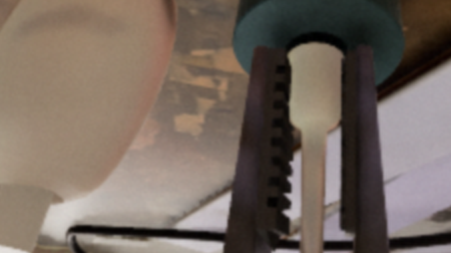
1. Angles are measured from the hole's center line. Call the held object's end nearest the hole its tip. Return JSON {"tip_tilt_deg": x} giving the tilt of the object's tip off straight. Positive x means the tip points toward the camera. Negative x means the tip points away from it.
{"tip_tilt_deg": 7}
